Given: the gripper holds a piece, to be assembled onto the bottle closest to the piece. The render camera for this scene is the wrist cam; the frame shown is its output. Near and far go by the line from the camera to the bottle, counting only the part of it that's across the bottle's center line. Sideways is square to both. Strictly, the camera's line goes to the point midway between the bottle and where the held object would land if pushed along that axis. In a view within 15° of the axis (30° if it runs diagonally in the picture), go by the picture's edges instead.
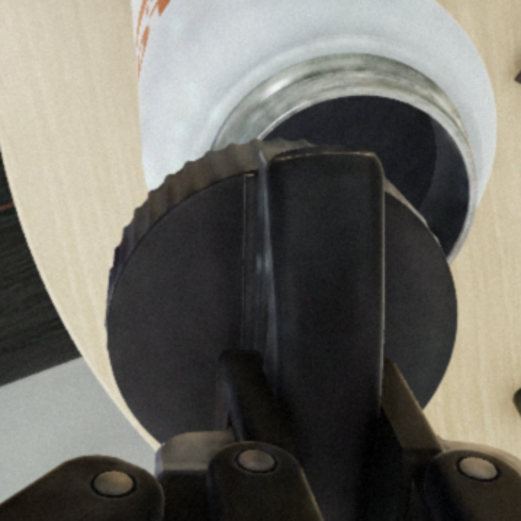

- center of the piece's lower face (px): x=268, y=290
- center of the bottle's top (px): x=349, y=211
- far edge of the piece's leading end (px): x=321, y=417
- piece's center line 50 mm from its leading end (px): x=307, y=413
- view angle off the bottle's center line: 28°
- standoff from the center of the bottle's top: 17.0 mm
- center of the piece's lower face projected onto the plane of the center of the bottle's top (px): x=257, y=253

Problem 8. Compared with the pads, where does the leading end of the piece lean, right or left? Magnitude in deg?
left, 1°

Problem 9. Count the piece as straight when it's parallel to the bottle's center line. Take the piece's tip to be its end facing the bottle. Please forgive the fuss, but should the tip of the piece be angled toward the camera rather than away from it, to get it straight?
Yes

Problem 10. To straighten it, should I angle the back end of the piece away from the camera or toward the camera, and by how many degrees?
Away from the camera, 6 degrees

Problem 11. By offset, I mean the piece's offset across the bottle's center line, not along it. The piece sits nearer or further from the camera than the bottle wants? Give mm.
Further, 1.5 mm.

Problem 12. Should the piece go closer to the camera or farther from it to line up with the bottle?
Closer
